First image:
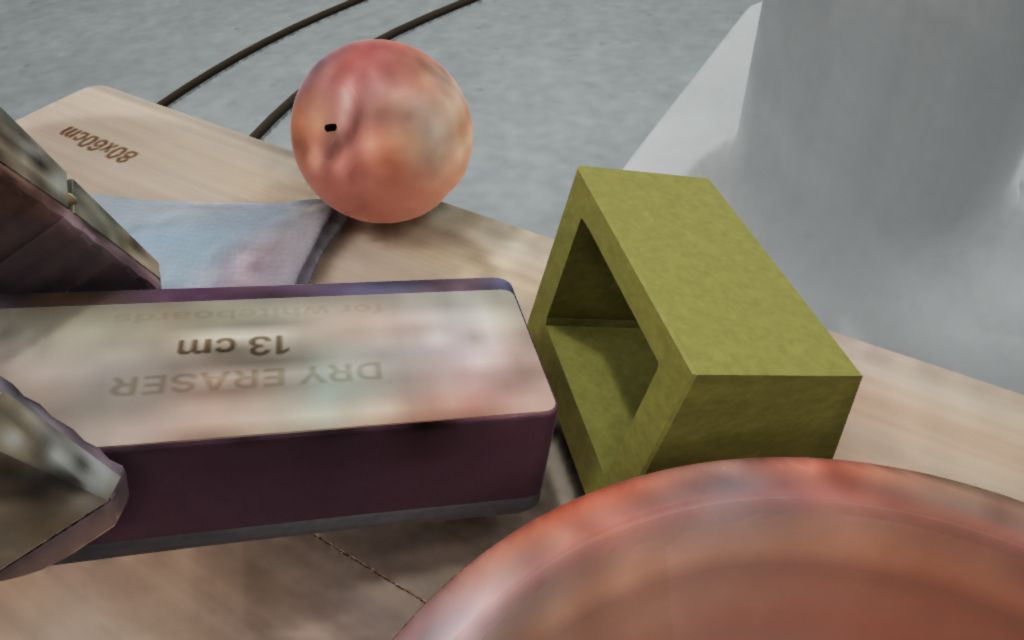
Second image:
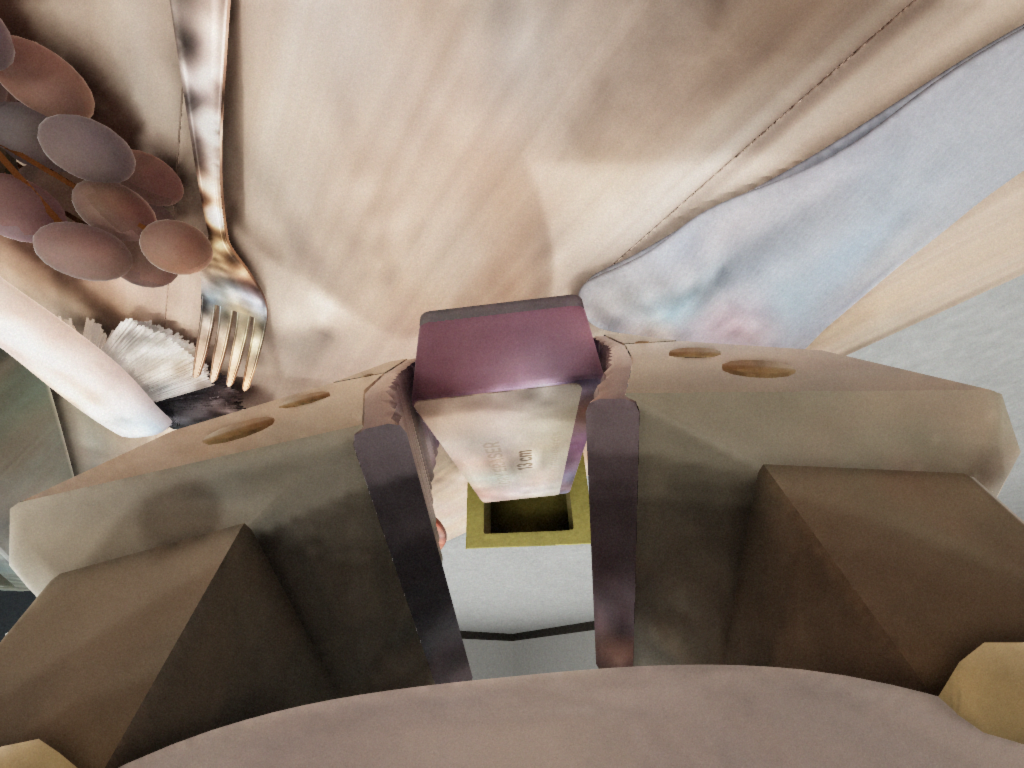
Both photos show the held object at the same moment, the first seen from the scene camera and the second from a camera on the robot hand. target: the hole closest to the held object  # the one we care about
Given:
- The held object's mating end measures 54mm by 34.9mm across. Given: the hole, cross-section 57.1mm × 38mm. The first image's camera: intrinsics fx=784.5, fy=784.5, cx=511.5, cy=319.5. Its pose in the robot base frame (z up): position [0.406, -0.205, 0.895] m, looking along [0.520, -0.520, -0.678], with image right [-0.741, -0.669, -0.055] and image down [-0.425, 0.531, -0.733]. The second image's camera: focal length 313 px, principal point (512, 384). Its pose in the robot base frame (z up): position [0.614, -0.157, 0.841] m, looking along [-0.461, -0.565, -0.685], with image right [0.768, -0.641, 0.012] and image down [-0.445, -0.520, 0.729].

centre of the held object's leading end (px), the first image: (525, 387)
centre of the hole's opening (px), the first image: (593, 340)
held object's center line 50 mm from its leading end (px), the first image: (327, 401)
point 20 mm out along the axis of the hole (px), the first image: (518, 338)
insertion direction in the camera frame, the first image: [0.95, 0.03, 0.32]
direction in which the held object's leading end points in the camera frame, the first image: [0.97, -0.05, 0.25]
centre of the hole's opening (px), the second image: (526, 500)
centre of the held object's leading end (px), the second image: (523, 470)
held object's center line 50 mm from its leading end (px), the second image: (518, 441)
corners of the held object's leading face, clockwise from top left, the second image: (481, 449), (559, 441), (568, 494), (483, 503)
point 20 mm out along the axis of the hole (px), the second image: (525, 496)
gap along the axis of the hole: 14.4 mm
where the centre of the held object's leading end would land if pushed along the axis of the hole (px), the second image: (524, 474)
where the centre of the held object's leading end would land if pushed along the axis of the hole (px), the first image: (576, 387)
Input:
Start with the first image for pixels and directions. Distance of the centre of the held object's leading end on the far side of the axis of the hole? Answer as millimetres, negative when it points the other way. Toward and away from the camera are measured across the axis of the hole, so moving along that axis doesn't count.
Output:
10.5
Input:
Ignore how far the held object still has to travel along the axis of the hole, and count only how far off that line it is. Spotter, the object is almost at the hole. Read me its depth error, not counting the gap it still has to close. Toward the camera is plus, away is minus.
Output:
-10.5 mm
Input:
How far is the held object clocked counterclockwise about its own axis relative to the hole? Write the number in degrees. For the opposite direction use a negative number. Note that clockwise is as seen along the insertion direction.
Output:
3
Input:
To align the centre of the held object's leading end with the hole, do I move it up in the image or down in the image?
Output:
up
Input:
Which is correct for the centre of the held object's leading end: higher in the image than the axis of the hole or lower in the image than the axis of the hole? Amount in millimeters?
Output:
lower, 12.3 mm
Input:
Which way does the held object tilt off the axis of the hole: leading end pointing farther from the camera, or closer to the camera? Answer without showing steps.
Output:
closer
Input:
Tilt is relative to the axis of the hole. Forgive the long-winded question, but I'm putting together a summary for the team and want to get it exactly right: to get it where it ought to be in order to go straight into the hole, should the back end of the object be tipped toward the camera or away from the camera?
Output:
Toward
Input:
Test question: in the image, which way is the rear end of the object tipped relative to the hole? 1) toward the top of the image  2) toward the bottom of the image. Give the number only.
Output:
2
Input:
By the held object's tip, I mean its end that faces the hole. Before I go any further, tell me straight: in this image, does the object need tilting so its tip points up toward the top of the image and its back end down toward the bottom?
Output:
No
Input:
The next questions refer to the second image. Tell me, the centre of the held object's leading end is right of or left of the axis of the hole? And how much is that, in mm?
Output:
left, 1.5 mm
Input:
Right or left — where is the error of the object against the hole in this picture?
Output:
Left
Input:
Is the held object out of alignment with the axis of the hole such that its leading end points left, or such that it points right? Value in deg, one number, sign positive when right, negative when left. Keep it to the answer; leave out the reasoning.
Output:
0
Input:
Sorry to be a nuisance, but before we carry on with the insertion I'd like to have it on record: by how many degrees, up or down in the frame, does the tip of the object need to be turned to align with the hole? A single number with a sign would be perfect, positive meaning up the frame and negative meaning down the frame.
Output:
+6°
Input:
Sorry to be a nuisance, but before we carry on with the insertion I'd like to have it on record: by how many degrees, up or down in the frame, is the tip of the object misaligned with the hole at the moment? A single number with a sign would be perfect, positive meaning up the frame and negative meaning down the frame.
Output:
-6°
